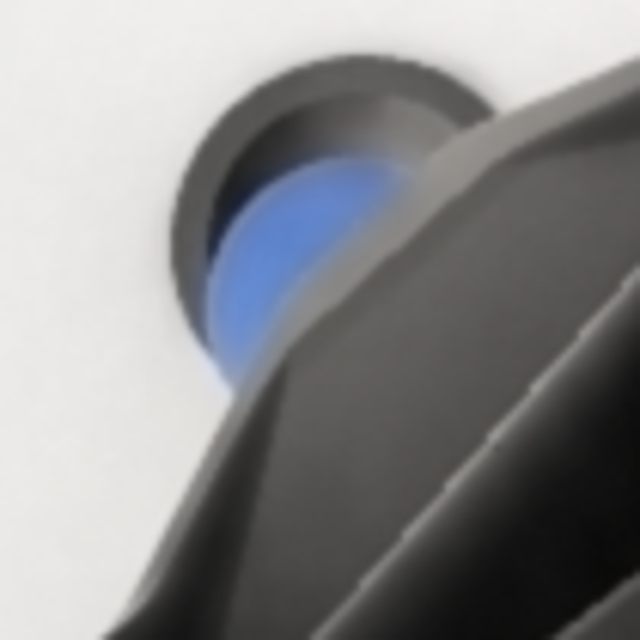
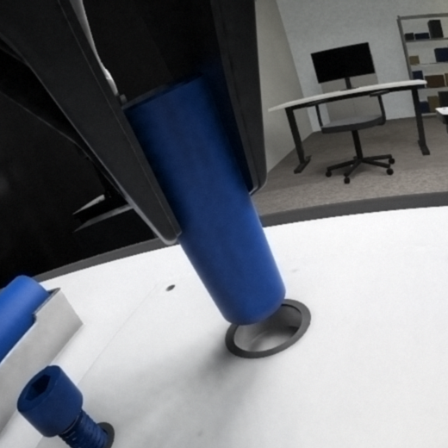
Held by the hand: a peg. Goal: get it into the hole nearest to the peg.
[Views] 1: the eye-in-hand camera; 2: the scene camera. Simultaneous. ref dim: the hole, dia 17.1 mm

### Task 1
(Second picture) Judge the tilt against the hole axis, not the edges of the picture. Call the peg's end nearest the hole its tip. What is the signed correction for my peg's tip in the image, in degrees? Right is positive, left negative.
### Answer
-3°
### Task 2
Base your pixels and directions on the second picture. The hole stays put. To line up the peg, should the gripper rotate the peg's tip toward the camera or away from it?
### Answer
Rotate the tip 11° toward the camera.
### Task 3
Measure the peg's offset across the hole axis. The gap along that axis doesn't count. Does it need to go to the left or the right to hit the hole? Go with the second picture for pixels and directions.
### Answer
right
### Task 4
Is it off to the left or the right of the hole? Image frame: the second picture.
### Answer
left
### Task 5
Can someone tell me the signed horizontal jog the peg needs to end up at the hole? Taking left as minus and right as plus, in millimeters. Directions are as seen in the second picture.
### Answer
+1 mm
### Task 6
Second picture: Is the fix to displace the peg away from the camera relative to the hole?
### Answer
No
